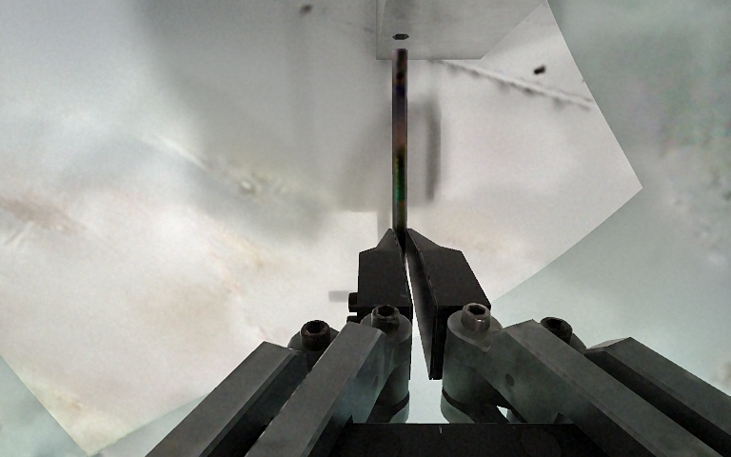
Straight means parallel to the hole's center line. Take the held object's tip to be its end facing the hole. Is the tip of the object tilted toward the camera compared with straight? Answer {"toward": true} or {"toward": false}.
{"toward": true}
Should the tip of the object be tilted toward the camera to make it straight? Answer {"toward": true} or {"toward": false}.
{"toward": false}
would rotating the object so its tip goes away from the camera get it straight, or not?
yes
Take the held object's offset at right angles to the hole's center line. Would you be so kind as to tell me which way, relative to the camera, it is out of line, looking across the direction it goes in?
Toward the camera
